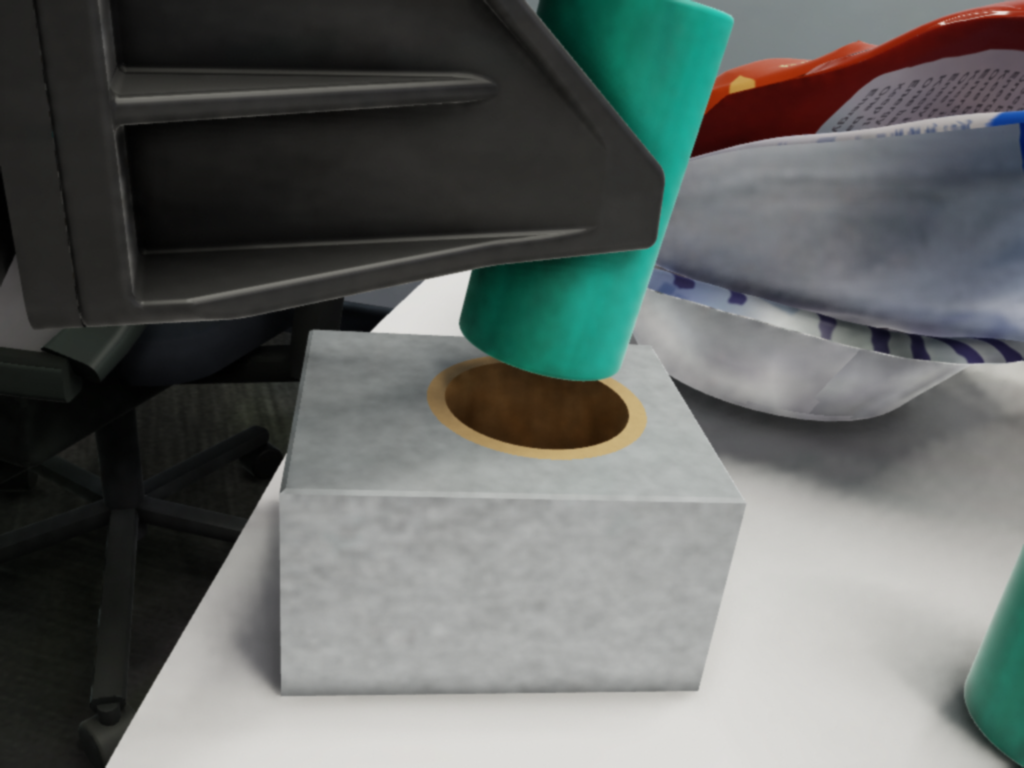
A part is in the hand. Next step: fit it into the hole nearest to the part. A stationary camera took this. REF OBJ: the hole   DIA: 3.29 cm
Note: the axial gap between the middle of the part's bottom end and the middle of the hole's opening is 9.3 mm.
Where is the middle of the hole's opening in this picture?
(537, 402)
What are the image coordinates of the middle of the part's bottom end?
(539, 346)
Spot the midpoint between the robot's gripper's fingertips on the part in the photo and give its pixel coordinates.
(614, 178)
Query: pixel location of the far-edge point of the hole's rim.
(541, 363)
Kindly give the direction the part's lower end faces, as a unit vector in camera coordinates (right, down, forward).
[-0.25, 0.89, 0.37]
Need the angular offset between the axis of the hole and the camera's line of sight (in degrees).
63 degrees
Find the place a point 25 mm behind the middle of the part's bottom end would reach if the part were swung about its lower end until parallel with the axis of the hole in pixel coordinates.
(556, 208)
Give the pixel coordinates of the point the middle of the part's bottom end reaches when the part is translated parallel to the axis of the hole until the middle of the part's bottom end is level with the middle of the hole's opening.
(533, 392)
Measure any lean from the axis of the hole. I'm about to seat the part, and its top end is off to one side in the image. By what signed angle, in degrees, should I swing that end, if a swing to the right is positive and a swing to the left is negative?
-8°
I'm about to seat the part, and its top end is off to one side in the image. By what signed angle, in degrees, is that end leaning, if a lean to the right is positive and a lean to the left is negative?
8°
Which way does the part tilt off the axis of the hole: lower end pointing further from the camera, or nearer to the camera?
nearer
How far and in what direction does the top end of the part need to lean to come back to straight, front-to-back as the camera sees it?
5° toward the camera
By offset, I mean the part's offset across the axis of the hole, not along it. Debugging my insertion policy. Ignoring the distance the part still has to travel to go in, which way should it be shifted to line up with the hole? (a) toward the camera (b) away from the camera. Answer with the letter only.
a
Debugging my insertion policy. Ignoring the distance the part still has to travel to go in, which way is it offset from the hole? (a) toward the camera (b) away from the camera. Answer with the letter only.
b
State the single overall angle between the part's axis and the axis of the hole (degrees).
9 degrees
